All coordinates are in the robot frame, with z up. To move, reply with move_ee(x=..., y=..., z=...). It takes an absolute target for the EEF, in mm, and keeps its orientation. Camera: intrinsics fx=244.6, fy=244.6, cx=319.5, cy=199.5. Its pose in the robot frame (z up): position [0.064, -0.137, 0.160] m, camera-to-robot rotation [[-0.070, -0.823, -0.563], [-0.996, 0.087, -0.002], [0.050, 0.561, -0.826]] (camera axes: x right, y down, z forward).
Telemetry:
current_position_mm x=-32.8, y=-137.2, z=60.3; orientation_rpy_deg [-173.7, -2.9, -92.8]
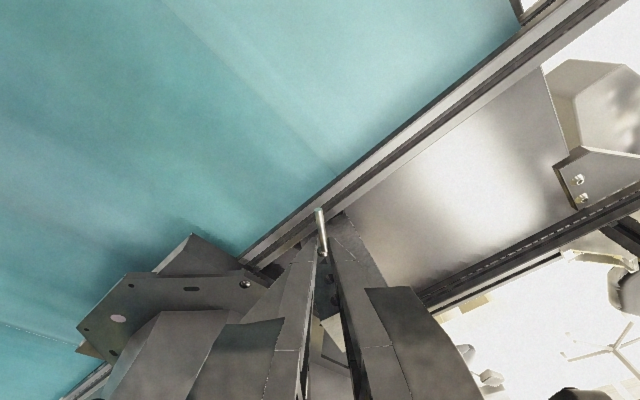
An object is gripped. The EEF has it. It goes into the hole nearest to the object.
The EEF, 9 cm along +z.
move_ee(x=-32.8, y=-137.2, z=150.3)
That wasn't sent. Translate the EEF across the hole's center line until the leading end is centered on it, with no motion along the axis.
move_ee(x=-34.1, y=-133.0, z=60.8)
